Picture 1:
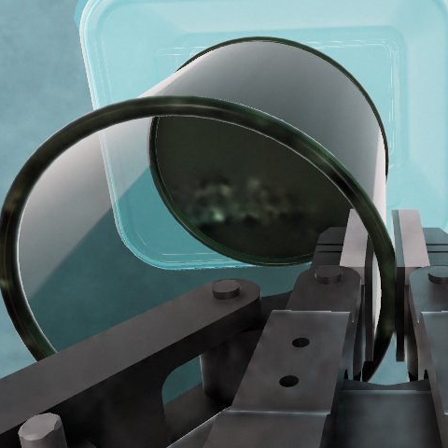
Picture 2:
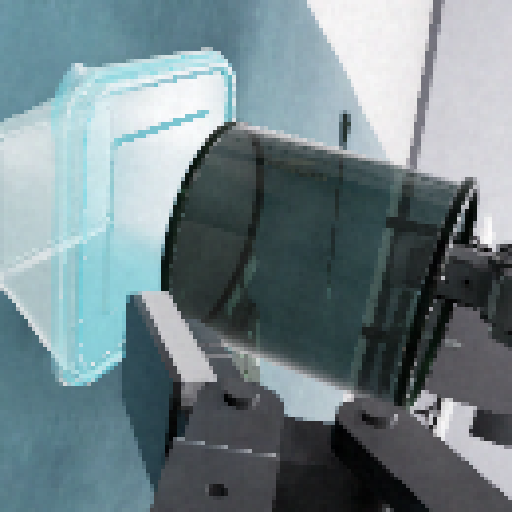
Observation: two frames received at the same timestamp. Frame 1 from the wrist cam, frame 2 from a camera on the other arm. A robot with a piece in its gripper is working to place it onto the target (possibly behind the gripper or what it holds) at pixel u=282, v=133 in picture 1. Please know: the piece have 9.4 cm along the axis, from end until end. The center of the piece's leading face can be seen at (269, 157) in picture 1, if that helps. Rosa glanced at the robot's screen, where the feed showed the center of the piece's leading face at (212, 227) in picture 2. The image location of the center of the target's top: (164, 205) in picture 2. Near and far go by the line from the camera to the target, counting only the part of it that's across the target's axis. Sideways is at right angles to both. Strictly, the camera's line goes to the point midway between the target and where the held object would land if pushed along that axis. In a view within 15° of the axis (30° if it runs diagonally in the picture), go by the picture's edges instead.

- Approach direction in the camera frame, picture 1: [-0.02, -0.34, 0.94]
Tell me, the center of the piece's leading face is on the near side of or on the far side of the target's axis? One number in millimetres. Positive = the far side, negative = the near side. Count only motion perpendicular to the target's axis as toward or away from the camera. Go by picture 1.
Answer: 4.5
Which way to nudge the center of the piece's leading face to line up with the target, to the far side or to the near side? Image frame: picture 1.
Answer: Near side
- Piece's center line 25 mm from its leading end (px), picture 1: (256, 183)
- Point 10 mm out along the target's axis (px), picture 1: (279, 139)
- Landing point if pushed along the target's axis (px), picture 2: (161, 216)
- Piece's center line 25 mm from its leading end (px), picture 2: (271, 245)
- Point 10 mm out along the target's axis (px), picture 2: (187, 210)
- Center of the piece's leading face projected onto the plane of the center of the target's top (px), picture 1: (277, 143)
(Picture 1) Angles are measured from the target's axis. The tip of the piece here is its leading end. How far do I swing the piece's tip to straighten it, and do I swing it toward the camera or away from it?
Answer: 4°, away from the camera
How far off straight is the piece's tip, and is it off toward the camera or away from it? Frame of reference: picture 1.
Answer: 4°, toward the camera
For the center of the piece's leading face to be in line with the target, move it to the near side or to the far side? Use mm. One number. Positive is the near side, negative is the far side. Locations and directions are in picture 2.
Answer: -1.0
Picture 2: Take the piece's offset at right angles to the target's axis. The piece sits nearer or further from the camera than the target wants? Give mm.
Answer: Nearer, 1.0 mm.
